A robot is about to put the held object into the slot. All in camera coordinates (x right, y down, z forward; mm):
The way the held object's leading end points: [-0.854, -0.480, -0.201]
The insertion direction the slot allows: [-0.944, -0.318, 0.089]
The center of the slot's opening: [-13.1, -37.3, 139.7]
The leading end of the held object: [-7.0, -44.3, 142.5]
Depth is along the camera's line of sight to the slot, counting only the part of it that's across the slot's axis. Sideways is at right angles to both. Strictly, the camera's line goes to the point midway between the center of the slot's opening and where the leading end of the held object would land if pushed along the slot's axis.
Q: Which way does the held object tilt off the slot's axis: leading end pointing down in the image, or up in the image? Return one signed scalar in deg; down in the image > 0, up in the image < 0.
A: -14

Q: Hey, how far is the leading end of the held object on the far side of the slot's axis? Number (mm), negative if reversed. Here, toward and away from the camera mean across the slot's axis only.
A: +5.2

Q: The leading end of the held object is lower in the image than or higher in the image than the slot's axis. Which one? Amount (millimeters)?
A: higher, 7.6 mm

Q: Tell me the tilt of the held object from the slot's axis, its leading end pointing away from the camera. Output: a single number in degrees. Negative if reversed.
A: -14
